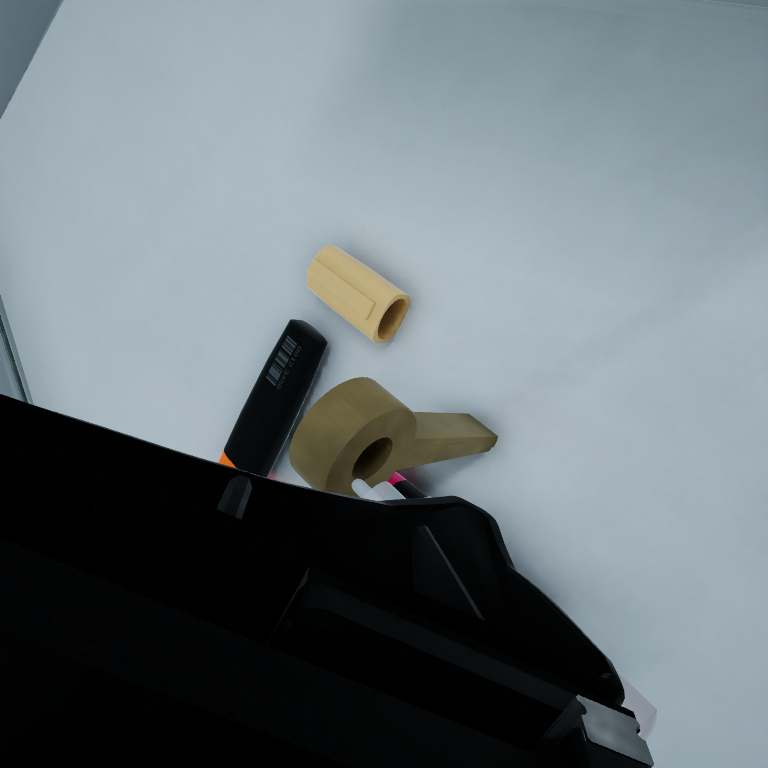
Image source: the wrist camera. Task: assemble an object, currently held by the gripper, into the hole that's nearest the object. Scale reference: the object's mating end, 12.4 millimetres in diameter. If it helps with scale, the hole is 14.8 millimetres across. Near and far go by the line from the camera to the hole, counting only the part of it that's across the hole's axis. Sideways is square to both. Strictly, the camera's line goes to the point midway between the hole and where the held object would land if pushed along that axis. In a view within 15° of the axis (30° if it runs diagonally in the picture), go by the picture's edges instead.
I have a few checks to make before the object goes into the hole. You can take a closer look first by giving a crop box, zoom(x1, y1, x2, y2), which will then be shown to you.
zoom(240, 400, 390, 550)
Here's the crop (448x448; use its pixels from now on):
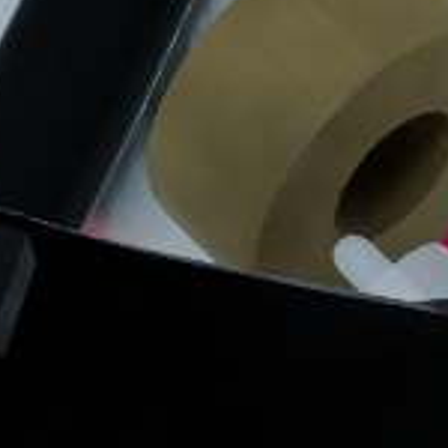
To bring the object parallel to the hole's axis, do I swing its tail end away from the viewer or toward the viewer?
toward
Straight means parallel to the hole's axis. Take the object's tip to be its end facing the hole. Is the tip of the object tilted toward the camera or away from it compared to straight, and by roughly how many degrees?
Toward the camera, 4°
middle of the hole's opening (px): x=396, y=177
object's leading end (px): x=340, y=242
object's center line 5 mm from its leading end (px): x=376, y=277
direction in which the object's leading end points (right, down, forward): [-0.68, -0.58, 0.45]
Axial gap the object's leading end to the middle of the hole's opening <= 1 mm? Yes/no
yes
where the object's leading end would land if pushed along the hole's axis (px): x=337, y=239
